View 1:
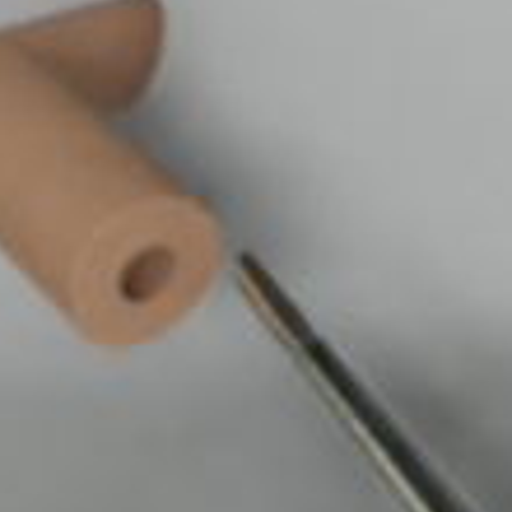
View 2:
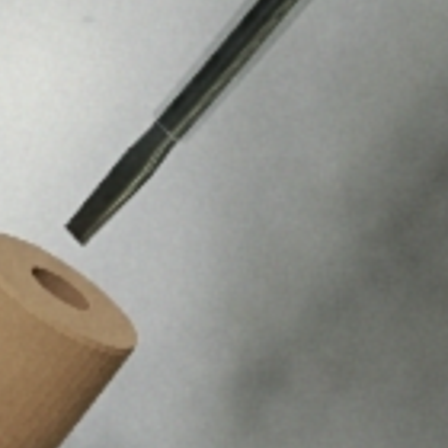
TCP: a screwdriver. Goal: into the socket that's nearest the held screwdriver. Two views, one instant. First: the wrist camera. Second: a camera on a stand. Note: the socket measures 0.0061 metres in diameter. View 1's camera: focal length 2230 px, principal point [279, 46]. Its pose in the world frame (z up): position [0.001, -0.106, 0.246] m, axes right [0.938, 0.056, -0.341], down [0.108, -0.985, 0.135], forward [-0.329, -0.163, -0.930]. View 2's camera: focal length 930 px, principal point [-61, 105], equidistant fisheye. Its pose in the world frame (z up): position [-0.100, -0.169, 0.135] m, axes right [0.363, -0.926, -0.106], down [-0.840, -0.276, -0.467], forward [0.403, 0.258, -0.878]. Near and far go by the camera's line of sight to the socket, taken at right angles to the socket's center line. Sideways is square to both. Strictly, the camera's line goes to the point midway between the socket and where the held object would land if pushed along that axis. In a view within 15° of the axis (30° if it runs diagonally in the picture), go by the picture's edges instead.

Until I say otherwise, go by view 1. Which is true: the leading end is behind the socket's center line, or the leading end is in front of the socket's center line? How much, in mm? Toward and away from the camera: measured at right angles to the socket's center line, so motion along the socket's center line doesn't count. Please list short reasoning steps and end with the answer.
View 1: leading end at [237, 261], socket at [147, 274]
View 2: leading end at [73, 236], socket at [60, 288]
Let g be the gap along the axis, d the offset away from view 1's camera, and s the offset downward in view 1
s ≈ -6.8 mm
In view 1 it looks 5.3 mm out along the axis: 0.75 g + 0.66 d + 0.01 s = 5.3
In view 2 it looks 4.7 mm out along the axis: 0.96 g + 0.21 d - 0.18 s = 4.7
Solving: g = 2.5 mm, d = 5.3 mm
So: behind, 5.3 mm
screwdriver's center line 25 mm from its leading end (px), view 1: [380, 437]
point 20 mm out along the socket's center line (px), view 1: [268, 392]
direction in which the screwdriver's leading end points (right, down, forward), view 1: [-0.52, -0.56, 0.65]
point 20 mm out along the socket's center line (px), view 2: [191, 95]
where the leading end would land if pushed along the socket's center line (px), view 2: [59, 257]
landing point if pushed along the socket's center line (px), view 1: [223, 248]
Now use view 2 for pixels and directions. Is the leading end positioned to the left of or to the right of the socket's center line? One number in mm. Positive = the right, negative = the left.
-1.7
